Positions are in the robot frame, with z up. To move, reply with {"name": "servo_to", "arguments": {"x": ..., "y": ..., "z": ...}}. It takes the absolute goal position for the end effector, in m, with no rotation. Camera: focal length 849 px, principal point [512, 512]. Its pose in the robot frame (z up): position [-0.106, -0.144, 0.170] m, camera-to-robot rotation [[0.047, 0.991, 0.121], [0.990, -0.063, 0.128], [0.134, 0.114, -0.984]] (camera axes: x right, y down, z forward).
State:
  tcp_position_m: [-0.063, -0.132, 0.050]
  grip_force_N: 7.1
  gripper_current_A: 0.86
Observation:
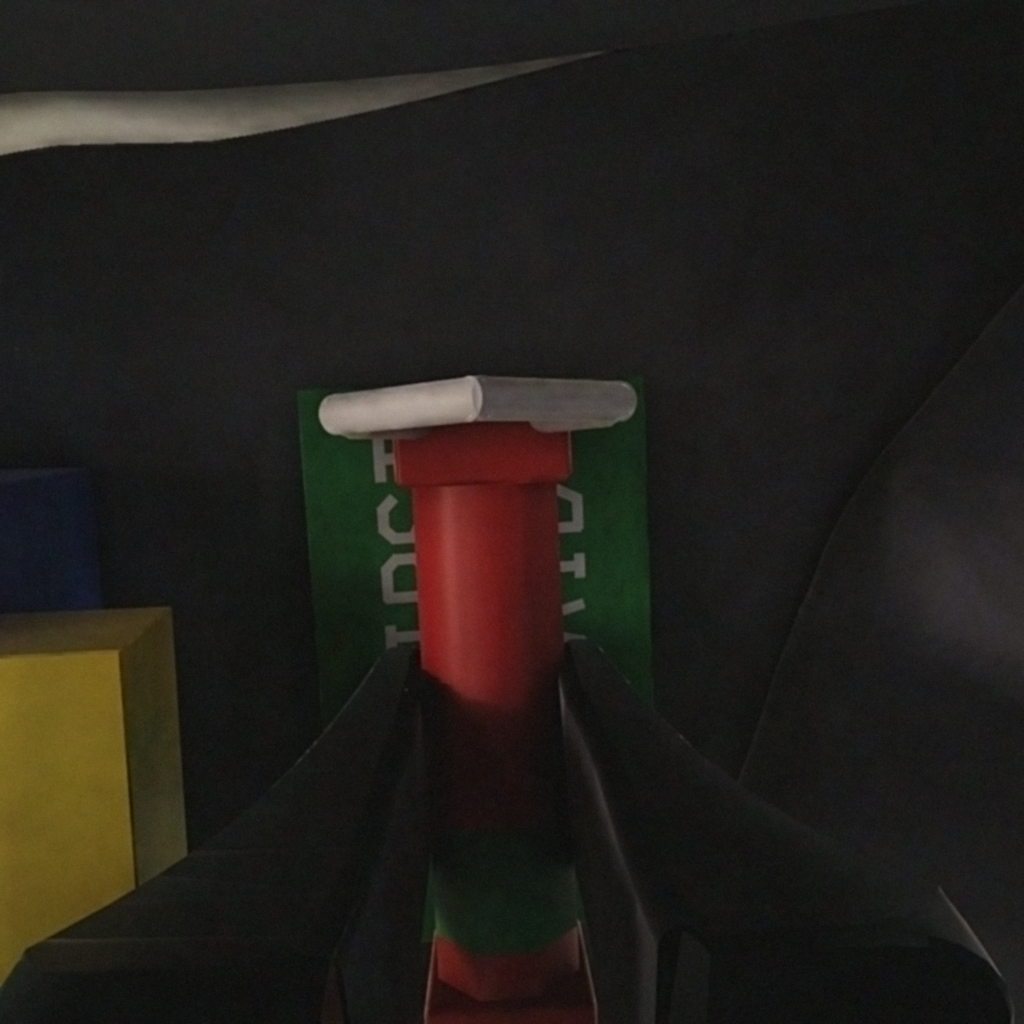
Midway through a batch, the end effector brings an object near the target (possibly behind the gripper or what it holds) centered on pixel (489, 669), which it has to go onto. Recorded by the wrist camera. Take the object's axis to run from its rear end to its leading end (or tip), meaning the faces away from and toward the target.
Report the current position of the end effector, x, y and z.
[-0.063, -0.132, 0.050]

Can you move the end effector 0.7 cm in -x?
{"name": "servo_to", "arguments": {"x": -0.070, "y": -0.132, "z": 0.050}}
